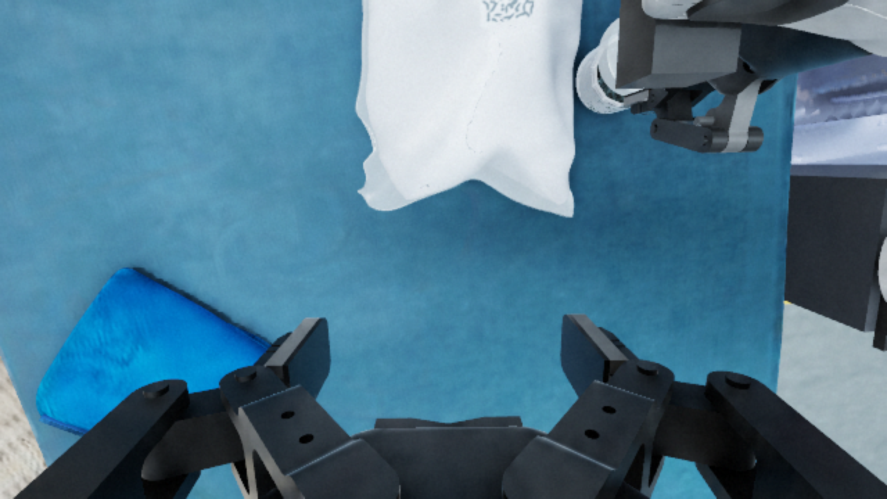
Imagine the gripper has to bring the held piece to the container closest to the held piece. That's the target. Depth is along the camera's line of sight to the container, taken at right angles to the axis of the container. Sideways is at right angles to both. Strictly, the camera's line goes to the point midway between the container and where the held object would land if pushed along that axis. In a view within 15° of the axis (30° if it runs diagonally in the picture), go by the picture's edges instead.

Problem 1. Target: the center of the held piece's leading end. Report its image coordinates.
(634, 55)
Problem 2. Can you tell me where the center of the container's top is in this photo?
(628, 69)
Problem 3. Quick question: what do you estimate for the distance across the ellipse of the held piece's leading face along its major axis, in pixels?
85
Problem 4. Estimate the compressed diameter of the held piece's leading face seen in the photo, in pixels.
72
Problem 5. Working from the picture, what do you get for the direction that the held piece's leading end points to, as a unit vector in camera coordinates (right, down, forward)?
[-0.13, -0.21, 0.97]
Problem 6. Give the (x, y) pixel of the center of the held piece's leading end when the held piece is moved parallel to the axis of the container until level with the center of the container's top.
(632, 56)
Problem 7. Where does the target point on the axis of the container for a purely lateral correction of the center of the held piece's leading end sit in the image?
(630, 68)
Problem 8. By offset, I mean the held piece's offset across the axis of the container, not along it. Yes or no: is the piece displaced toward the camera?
No
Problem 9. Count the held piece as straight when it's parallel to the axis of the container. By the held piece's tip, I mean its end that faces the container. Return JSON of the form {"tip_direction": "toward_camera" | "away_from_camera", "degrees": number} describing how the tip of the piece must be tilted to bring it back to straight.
{"tip_direction": "away_from_camera", "degrees": 6}
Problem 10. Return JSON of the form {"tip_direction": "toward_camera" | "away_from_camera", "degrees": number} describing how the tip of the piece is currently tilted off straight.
{"tip_direction": "toward_camera", "degrees": 6}
